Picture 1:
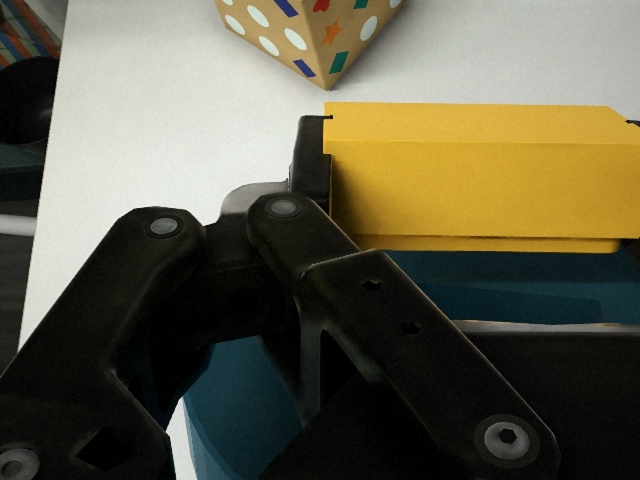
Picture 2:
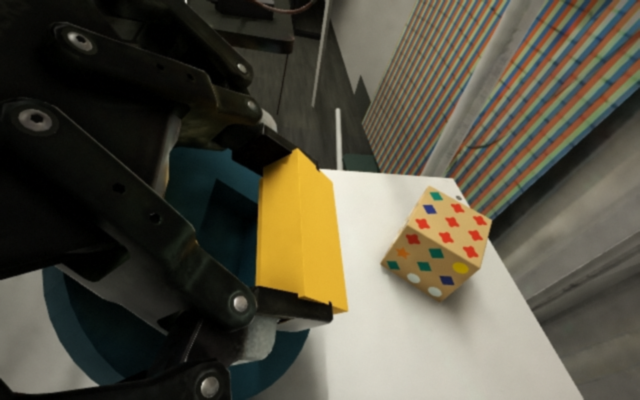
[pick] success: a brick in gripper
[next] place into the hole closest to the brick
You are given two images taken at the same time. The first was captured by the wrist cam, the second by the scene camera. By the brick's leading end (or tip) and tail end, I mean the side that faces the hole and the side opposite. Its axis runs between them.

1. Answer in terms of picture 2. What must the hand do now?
Tilt the brick's tail end 7 degrees up in the image and 7 degrees closer to the camera, pivoting on its leading end. Roll it 9 degrees clockwise, as seen from its tail end. Move the brick 7.7 mm up in the image and 7.0 mm closer to the camera. Then slide it straight in.
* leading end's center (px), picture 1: (468, 227)
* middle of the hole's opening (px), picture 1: (457, 329)
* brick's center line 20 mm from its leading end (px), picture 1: (477, 139)
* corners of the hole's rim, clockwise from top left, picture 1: (325, 273), (599, 300), (621, 400), (299, 362)
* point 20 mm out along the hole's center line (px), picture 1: (466, 255)
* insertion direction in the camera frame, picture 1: [0.01, 0.84, 0.54]
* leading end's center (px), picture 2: (276, 242)
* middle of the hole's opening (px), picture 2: (229, 247)
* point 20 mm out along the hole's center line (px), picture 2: (258, 231)
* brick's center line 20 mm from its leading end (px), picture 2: (314, 229)
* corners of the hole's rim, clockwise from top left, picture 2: (216, 178), (265, 209), (246, 328), (174, 306)
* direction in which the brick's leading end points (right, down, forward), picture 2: [-0.86, 0.33, 0.40]
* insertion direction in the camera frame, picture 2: [-0.75, 0.41, 0.51]
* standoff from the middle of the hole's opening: 20.4 mm
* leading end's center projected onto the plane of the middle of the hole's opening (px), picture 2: (247, 256)
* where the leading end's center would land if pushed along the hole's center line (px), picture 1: (459, 301)
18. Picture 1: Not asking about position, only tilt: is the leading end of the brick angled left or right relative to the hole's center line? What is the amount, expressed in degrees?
right, 1 degree
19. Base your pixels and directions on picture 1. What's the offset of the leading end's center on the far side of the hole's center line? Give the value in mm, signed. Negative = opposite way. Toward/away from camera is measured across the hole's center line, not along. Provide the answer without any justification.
10.4
